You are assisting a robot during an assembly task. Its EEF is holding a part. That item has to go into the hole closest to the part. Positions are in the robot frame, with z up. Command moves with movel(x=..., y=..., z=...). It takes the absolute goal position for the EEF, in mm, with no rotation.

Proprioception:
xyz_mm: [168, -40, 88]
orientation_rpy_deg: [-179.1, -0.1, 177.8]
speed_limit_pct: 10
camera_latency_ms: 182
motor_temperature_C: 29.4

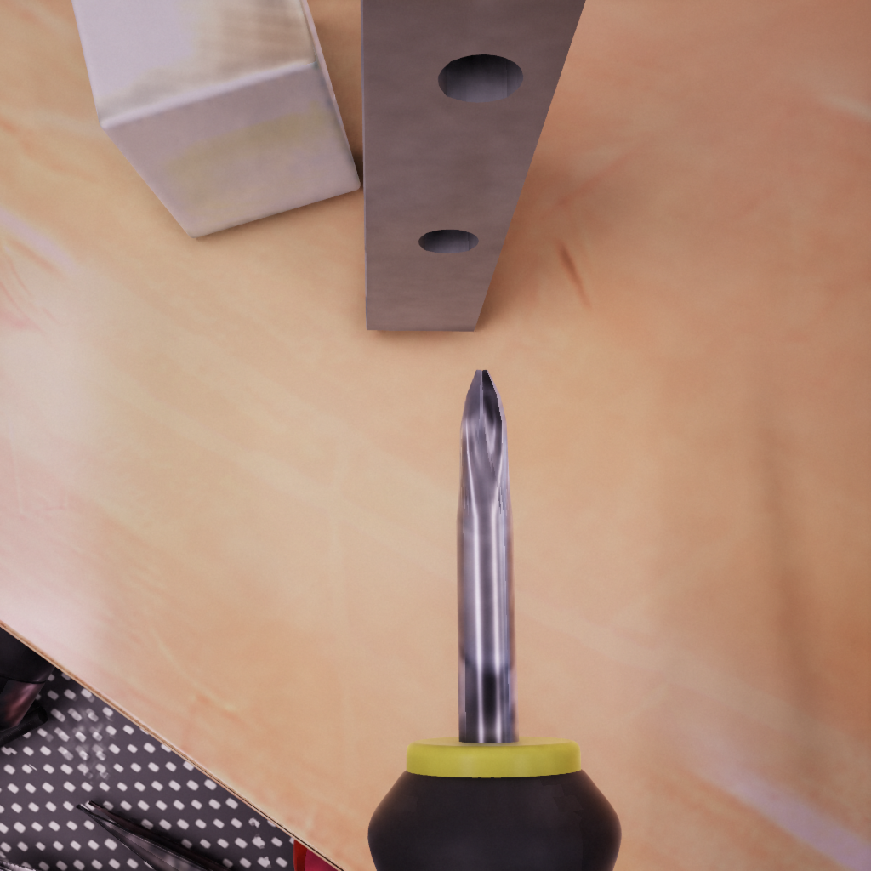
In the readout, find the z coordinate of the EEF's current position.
88 mm
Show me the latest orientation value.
[-179.1, -0.1, 177.8]
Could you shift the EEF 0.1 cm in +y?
movel(x=168, y=-39, z=88)
